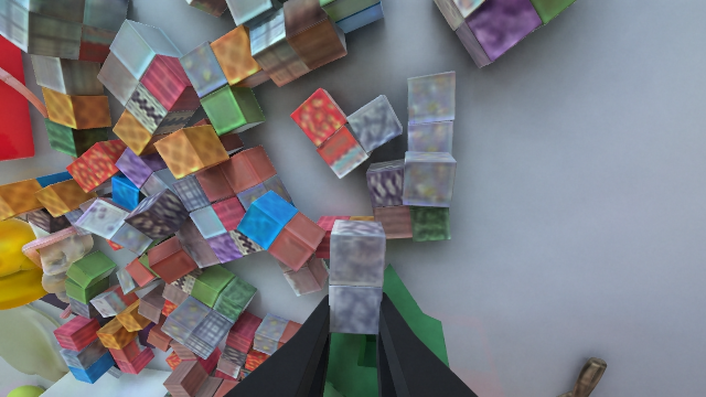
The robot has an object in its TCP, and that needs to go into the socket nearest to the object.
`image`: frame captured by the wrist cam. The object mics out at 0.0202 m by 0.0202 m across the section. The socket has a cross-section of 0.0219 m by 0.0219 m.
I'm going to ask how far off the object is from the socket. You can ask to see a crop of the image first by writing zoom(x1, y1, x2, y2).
zoom(230, 147, 480, 397)
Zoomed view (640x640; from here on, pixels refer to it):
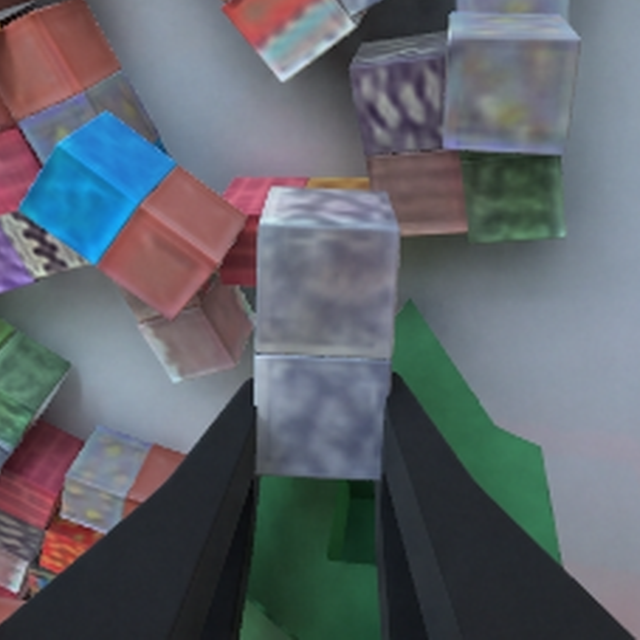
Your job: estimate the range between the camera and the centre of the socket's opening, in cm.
13.2 cm
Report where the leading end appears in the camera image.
[318, 436]
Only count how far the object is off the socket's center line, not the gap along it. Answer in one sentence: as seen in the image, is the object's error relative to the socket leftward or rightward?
Its error is leftward.
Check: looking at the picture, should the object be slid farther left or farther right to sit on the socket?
Farther right
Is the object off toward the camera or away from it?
toward
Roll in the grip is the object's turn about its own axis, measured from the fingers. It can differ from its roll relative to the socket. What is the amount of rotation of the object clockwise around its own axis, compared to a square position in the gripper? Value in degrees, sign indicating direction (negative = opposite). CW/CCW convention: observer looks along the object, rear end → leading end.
-1
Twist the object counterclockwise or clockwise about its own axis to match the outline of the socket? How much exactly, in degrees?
10° clockwise
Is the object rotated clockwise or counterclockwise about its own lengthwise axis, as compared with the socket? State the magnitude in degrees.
10° counterclockwise
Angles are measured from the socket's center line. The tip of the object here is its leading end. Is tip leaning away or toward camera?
toward
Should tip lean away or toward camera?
away
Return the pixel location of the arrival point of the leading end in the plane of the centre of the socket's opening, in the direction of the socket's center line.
[330, 519]
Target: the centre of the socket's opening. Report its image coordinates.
[395, 506]
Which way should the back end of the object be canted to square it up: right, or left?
It should be canted left.
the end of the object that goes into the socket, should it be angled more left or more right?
right
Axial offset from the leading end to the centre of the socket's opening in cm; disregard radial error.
1.93 cm
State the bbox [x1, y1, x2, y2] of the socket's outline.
[325, 451, 460, 574]
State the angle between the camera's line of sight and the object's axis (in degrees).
54
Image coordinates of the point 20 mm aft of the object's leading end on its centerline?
[323, 325]
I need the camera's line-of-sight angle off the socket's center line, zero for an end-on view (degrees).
38
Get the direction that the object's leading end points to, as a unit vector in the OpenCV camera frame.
[-0.04, 0.98, 0.18]
